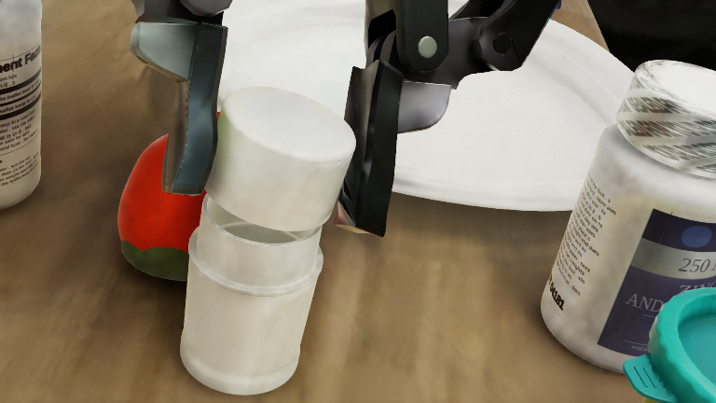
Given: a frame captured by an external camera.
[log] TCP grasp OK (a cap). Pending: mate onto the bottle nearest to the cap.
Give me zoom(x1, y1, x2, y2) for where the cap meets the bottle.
zoom(130, 30, 360, 260)
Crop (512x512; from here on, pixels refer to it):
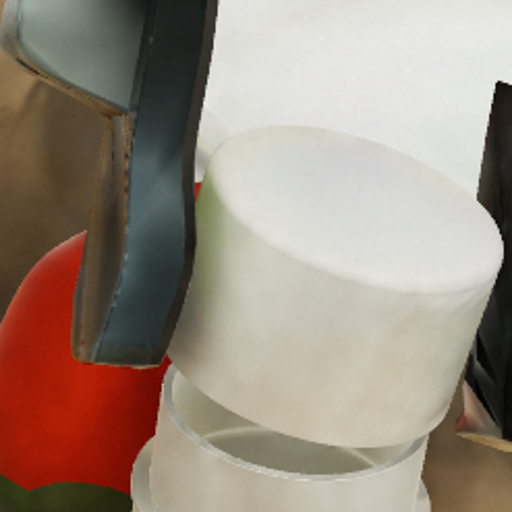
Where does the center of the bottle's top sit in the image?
[298, 398]
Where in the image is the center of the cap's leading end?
[305, 355]
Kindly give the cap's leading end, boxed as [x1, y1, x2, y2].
[156, 271, 449, 448]
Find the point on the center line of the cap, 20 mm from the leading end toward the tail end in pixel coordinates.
[361, 196]
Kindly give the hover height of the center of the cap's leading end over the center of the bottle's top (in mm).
5 mm
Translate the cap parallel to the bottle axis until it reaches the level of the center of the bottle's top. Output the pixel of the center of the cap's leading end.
[299, 397]
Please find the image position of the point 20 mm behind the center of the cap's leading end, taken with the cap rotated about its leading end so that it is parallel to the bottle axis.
[330, 190]
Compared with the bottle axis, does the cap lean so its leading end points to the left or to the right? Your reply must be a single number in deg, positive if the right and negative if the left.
-9.1
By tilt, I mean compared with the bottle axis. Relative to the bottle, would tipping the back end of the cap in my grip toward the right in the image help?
No
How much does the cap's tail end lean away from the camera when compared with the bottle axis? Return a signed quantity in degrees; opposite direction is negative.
0.9
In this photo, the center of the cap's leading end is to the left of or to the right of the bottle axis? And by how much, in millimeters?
0 mm
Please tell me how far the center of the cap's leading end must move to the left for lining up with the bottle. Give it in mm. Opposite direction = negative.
0
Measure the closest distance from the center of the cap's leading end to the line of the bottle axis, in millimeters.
0 mm
